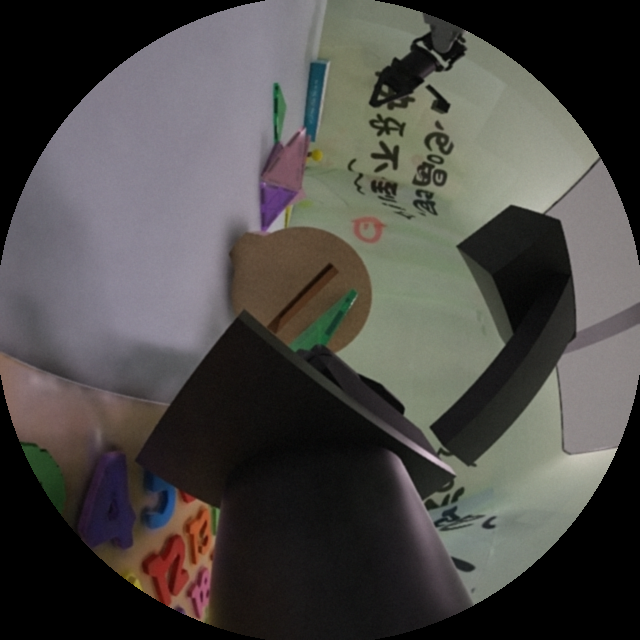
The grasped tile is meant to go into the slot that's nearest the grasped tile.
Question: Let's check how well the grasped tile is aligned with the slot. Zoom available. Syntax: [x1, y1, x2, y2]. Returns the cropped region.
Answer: [250, 210, 450, 410]
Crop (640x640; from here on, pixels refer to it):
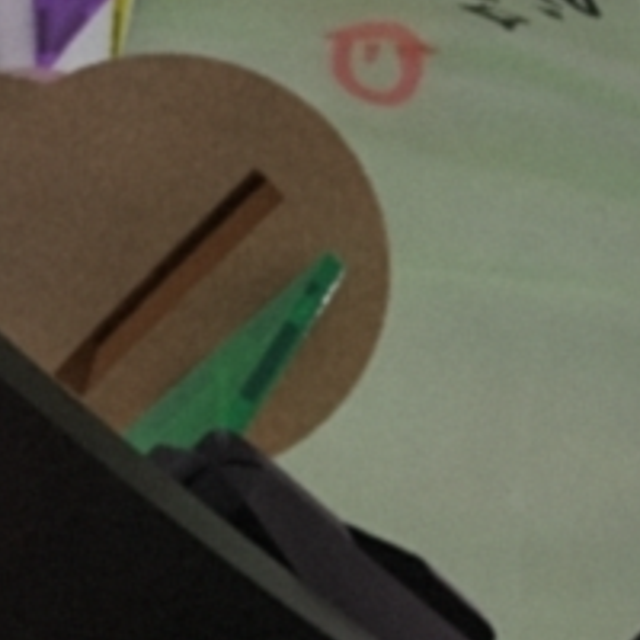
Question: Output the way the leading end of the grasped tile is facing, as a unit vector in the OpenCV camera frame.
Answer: [0.01, -0.43, 0.90]
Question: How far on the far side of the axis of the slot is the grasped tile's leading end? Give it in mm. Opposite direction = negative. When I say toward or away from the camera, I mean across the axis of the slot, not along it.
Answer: 12
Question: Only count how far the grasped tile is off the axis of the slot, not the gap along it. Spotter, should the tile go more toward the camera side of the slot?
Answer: Yes
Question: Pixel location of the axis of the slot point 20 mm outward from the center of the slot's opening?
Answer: [158, 317]
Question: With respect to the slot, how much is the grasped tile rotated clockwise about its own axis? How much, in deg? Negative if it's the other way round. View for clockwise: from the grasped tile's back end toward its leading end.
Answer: 1
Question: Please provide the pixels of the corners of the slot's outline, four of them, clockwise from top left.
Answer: [255, 167], [286, 197], [81, 399], [51, 374]
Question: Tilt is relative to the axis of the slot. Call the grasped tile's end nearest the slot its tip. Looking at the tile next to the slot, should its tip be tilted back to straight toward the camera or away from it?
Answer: Its tip should be tilted back away from the camera.
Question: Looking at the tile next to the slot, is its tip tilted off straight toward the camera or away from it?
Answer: Its tip is tilted off toward the camera.
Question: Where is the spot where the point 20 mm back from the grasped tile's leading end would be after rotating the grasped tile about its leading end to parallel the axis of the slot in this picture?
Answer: [230, 390]
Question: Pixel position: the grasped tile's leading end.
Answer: [226, 354]
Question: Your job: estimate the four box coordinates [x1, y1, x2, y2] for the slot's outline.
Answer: [51, 167, 286, 399]
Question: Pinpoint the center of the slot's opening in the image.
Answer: [162, 289]
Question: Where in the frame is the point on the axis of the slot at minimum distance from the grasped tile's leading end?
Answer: [159, 306]
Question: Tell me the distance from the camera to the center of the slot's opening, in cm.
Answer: 18.2 cm
